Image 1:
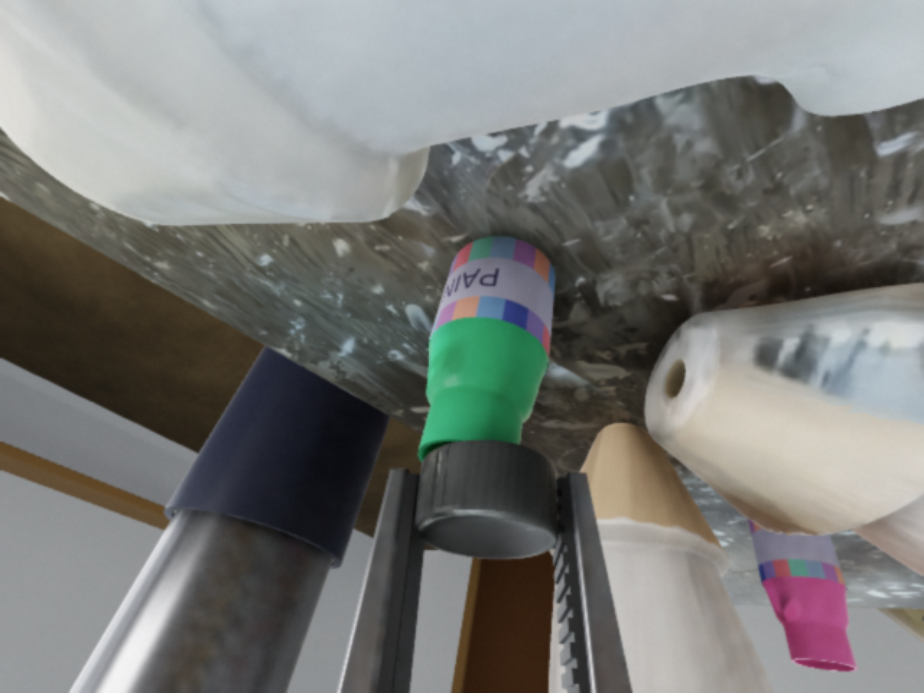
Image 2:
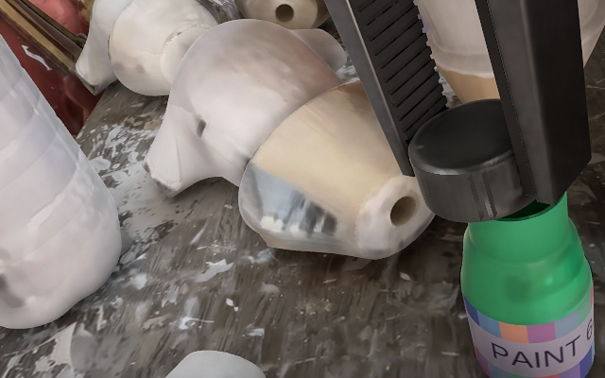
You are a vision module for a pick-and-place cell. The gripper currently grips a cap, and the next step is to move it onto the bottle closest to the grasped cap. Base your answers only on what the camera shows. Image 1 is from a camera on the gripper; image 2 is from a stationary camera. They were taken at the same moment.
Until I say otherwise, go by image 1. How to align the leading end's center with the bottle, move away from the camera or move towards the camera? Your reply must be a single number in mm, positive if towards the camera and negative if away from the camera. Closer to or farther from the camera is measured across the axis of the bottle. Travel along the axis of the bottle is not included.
-4.4

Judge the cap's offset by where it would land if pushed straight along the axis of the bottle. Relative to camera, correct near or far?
Far

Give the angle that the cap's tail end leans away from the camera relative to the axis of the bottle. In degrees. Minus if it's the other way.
-1

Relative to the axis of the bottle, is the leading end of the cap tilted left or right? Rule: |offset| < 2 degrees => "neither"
Left

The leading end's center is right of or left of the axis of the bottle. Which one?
Right

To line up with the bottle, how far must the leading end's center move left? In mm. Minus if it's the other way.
6.1

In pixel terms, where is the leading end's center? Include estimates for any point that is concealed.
(488, 471)

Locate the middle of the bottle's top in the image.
(466, 464)

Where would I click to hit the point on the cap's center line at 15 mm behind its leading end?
(486, 529)

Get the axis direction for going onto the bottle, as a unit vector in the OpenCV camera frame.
[0.18, -0.76, 0.62]

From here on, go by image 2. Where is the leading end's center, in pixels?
(483, 181)

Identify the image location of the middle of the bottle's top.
(512, 187)

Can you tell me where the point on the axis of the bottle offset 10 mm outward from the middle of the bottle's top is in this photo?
(509, 159)

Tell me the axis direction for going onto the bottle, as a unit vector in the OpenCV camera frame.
[0.31, 0.75, 0.59]

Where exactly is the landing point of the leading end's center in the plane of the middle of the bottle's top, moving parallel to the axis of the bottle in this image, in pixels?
(485, 188)

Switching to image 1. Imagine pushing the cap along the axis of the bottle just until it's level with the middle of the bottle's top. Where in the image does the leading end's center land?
(489, 461)

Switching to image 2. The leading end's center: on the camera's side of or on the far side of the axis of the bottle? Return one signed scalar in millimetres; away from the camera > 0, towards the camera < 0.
0.9

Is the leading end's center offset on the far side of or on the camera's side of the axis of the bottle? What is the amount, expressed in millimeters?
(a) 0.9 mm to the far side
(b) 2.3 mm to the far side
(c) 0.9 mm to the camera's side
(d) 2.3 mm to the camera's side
a
